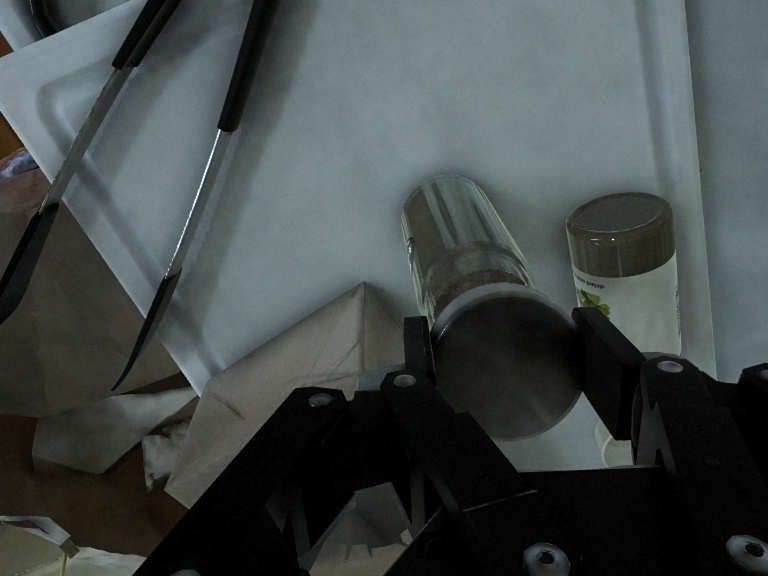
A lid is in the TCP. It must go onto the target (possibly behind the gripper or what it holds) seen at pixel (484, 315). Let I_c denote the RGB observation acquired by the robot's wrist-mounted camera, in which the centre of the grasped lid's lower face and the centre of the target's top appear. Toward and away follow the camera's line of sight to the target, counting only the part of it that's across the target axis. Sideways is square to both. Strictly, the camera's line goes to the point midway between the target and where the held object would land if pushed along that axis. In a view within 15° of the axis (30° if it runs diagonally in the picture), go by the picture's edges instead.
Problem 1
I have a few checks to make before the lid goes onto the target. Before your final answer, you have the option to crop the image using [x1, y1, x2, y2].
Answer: [380, 150, 690, 460]
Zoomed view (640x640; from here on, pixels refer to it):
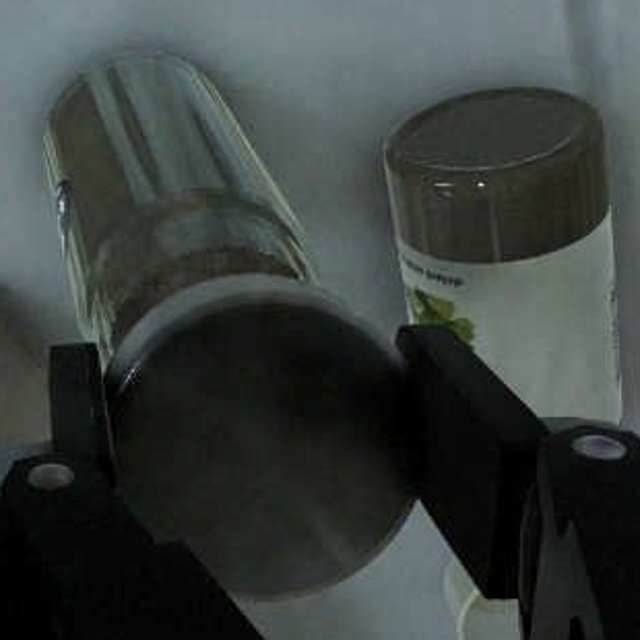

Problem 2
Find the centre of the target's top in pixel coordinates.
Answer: (215,340)

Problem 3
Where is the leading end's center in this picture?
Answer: (247,423)

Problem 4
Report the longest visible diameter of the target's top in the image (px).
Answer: 234

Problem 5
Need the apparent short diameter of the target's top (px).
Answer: 191

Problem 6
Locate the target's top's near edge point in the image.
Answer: (177,245)

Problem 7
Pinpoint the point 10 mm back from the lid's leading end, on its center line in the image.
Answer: (261,445)

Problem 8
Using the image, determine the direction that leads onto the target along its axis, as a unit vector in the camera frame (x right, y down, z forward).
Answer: [-0.05, -0.49, 0.87]

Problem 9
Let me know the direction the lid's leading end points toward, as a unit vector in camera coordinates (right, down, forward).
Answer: [0.01, -0.18, 0.98]

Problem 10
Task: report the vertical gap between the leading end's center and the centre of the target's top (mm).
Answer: 26.4

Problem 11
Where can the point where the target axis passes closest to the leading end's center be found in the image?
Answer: (252,435)

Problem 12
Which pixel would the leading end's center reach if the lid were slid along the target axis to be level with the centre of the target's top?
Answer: (210,329)

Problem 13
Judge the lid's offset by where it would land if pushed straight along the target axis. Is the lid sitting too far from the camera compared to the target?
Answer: No

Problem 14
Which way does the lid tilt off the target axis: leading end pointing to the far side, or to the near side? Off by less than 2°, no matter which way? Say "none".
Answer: far side

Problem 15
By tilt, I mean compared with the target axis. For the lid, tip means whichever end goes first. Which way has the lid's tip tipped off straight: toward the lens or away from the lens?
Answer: Away from the lens, by 18.6°.
